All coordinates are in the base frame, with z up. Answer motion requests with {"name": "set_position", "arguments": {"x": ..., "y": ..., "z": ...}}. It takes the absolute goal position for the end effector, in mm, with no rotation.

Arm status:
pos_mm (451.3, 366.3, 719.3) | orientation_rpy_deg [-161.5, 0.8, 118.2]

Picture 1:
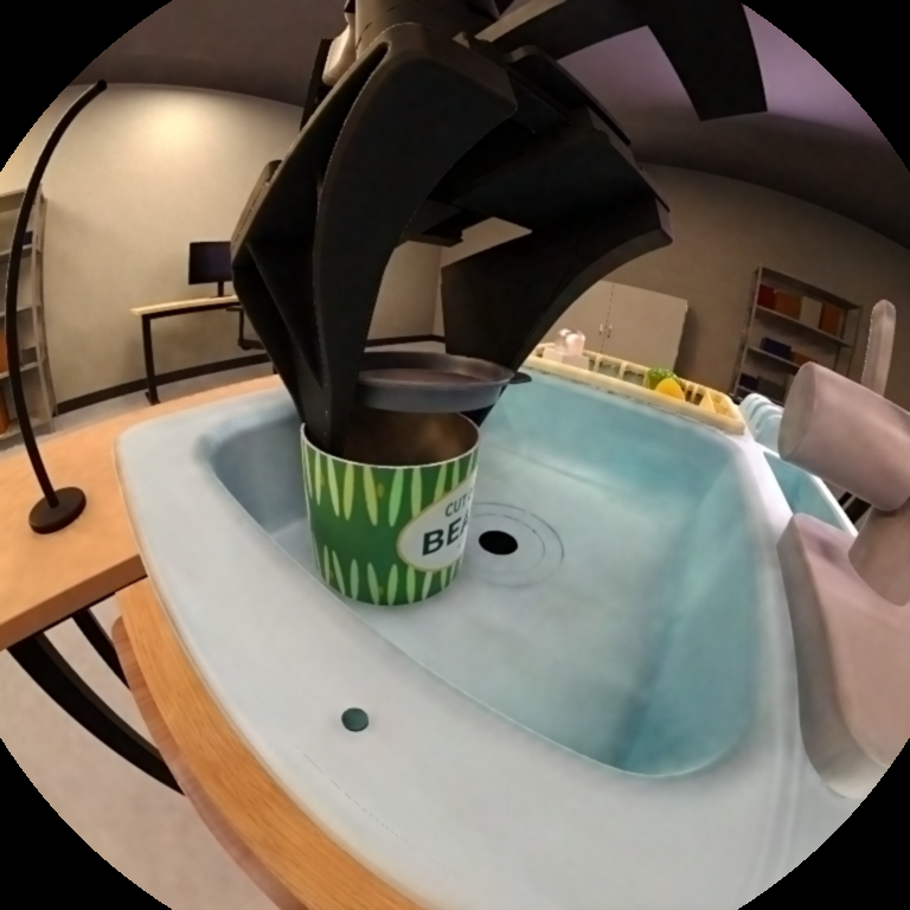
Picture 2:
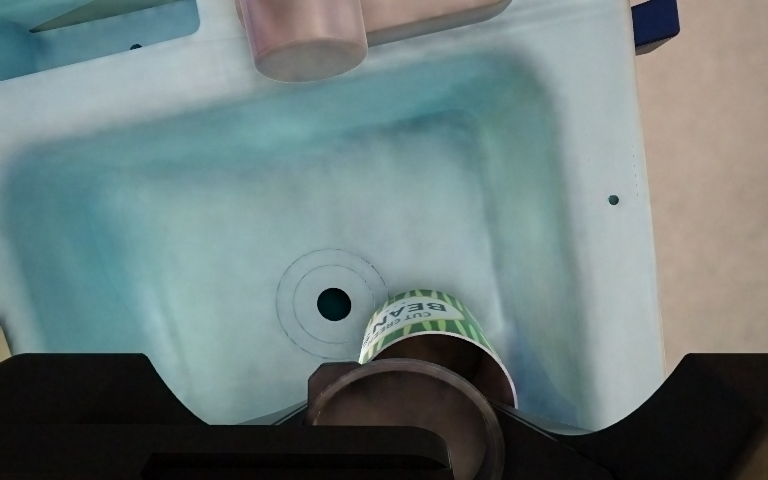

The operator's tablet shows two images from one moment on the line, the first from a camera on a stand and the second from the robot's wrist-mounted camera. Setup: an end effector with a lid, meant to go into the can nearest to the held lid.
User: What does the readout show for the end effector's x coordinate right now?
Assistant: 451.3
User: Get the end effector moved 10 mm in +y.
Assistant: {"name": "set_position", "arguments": {"x": 451.3, "y": 376.3, "z": 719.3}}
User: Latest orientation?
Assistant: [-161.5, 0.8, 118.2]
